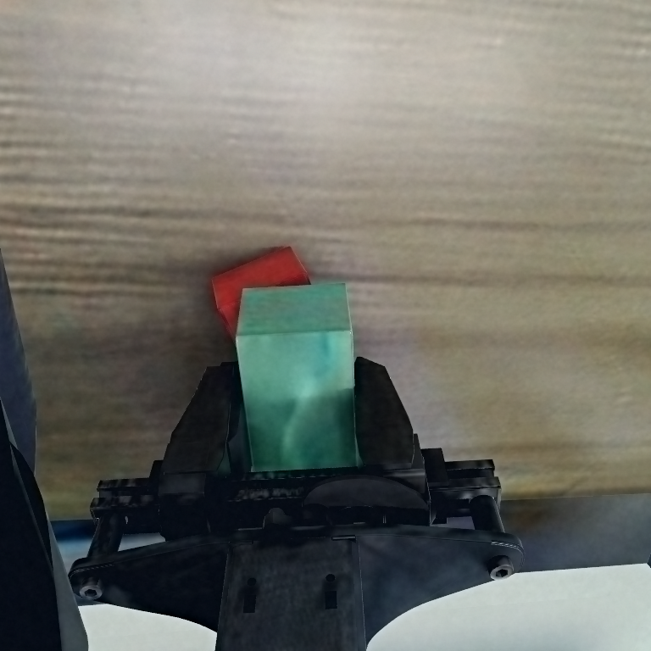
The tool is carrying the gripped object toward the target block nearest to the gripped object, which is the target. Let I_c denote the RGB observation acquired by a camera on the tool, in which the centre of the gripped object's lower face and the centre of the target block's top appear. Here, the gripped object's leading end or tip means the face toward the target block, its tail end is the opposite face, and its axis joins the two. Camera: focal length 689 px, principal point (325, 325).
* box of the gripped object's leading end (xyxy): [242, 281, 352, 450]
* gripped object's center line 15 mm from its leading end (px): (301, 399)
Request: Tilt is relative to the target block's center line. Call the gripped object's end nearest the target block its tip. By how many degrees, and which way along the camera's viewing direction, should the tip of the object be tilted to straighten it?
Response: 2° away from the camera
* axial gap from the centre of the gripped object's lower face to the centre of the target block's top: 8 mm
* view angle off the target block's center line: 28°
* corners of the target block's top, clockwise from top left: (216, 308), (306, 270), (368, 422), (288, 458)
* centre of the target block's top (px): (296, 369)
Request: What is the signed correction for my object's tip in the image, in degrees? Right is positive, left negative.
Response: -12°
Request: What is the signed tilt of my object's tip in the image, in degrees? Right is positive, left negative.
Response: 12°
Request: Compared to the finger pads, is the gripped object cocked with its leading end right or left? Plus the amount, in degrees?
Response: 1° left
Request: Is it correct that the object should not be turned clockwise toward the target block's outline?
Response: Yes
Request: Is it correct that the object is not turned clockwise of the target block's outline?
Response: No
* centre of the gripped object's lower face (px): (301, 371)
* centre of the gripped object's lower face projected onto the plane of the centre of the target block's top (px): (296, 361)
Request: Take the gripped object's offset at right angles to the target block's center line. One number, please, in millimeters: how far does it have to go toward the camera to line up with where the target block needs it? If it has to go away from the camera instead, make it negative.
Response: -3 mm
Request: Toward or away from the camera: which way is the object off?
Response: Toward the camera
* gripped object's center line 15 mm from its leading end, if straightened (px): (310, 393)
